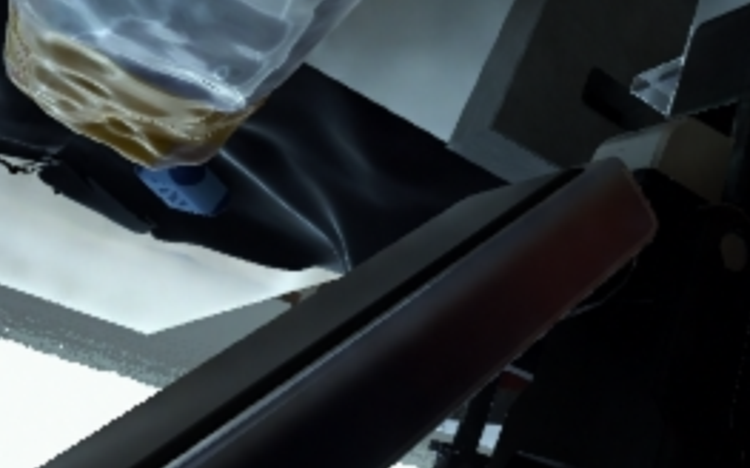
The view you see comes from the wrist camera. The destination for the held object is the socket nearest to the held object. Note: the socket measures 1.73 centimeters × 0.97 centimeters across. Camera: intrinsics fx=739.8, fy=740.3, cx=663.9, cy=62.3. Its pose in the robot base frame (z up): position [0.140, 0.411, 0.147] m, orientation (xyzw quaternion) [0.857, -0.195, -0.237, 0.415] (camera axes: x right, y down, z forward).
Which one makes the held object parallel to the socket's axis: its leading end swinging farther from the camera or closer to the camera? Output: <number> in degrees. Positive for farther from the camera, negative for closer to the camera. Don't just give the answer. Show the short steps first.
If it were straight, the held object would be seen about 43° from end-on
It's seen about 43° from end-on
Its back end leans 43 - 43 = 0°
Answer: 0

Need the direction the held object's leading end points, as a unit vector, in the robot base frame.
[-0.97, -0.26, -0.01]

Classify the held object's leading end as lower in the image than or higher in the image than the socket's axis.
Lower

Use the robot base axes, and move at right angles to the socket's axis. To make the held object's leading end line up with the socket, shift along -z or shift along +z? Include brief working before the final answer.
Move down in the image ≈ -1.9 mm, along [0.19, -0.71, 0.68]
Move farther from the camera ≈ 2.4 mm, along [0.17, -0.65, -0.74]
z: -1.9 × 0.68 + 2.4 × -0.74 = -3.1 mm
Answer: -z

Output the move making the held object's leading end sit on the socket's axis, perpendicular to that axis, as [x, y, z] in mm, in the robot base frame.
[0.1, -0.2, -3.1]
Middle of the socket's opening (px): (615, 102)
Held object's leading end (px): (651, 97)
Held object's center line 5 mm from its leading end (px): (667, 91)
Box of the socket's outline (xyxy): [579, 64, 649, 139]
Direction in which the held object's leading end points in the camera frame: [-0.65, 0.27, 0.71]
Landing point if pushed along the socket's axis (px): (611, 113)
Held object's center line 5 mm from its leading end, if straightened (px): (667, 91)
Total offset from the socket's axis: 3.1 mm
